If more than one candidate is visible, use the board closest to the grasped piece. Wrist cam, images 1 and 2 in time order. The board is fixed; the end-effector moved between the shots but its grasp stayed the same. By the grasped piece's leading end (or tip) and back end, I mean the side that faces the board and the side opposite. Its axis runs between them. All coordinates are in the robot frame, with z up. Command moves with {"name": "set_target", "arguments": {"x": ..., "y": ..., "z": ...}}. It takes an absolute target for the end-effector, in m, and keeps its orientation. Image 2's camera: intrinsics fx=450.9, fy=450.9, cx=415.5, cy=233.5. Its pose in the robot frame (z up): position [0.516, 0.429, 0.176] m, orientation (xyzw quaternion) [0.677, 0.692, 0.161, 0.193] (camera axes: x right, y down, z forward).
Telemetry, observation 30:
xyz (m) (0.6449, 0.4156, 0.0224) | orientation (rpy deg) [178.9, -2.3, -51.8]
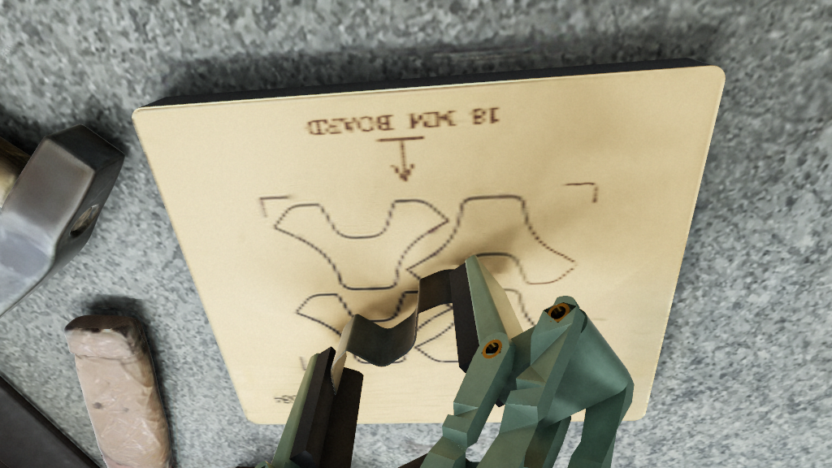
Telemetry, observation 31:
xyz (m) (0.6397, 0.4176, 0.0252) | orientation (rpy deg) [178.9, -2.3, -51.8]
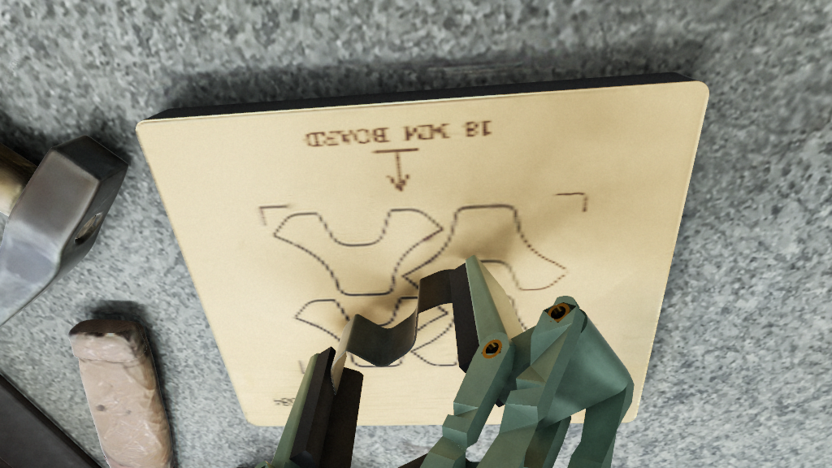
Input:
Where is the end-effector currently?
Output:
(0.6397, 0.4176, 0.0252)
